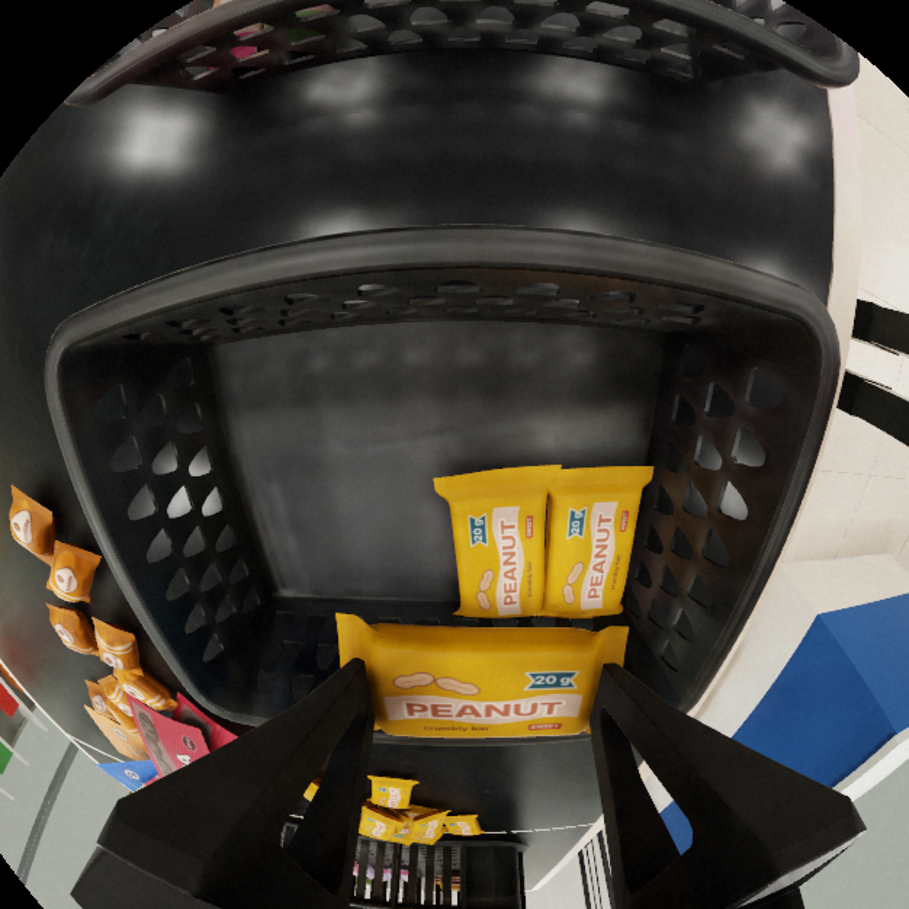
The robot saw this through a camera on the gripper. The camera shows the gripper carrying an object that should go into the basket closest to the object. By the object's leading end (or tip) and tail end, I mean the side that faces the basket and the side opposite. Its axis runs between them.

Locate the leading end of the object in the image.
(483, 671)

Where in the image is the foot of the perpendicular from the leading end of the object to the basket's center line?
(405, 609)

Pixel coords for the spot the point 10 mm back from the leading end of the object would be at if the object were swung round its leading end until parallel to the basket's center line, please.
(484, 702)

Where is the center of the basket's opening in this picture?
(406, 599)

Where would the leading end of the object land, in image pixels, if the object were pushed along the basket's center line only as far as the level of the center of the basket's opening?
(483, 661)

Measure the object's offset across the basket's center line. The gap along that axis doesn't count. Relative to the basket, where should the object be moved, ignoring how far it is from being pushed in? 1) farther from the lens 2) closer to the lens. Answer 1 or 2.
2

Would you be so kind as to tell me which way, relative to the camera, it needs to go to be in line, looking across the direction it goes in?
Toward the camera

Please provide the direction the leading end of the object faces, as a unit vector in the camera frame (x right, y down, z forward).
[-0.01, -0.37, 0.93]

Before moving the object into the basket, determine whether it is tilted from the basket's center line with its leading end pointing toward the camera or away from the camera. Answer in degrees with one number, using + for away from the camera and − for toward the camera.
9.7

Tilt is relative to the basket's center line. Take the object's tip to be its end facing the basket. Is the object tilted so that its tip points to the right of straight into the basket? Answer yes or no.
yes

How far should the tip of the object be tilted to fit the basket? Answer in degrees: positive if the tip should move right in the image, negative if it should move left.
-1.9°

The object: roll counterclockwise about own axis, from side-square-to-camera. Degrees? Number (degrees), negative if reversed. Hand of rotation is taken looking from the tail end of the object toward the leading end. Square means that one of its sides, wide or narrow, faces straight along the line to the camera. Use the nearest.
-2.1

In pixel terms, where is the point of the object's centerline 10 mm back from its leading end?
(483, 698)

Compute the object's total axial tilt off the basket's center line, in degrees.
9.9
